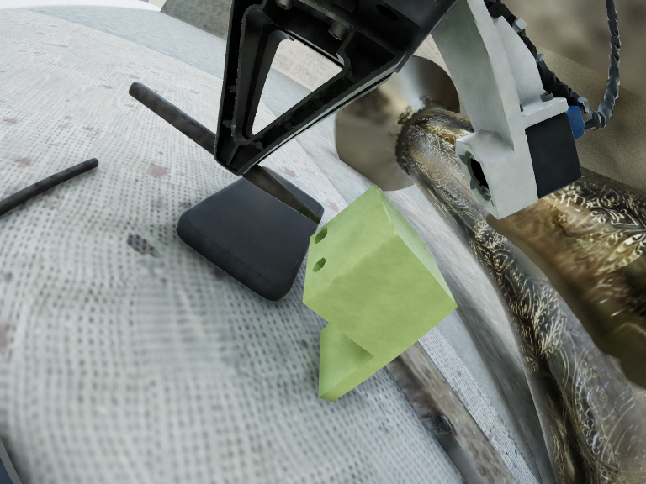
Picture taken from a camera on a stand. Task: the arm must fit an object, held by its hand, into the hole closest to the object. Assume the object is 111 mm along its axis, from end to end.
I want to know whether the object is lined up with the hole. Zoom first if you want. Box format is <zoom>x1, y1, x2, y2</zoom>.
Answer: <zoom>270, 160, 370, 260</zoom>
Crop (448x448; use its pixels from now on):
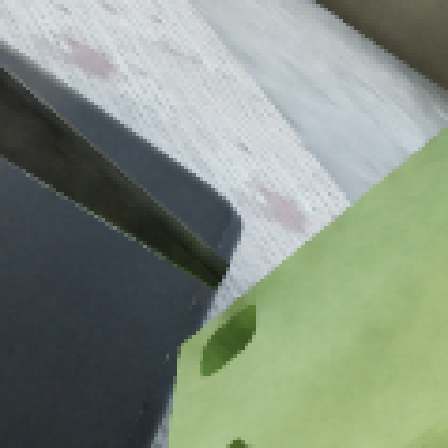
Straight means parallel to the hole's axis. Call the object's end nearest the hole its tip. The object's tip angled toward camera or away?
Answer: toward
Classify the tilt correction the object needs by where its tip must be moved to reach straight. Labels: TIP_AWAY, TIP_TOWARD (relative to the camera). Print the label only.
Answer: TIP_AWAY
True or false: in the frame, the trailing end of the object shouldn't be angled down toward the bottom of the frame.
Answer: True
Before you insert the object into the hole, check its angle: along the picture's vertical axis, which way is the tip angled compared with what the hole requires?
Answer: Up
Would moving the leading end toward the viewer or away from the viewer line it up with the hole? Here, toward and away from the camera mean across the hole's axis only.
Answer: toward
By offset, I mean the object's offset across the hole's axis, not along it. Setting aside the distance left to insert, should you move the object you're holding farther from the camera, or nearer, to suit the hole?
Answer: Nearer
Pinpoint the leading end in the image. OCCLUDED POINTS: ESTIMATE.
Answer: [222, 276]
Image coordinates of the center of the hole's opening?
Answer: [228, 340]
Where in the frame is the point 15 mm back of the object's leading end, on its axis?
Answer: [92, 180]
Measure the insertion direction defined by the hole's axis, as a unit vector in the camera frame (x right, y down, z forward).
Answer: [0.68, 0.64, 0.35]
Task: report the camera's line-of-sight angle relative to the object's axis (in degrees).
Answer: 85°
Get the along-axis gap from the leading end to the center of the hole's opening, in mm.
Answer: 3.4 mm
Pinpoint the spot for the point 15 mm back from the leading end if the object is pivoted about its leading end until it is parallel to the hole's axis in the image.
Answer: [107, 166]
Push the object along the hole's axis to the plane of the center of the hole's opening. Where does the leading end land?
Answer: [247, 301]
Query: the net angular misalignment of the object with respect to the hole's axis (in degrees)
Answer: 14°
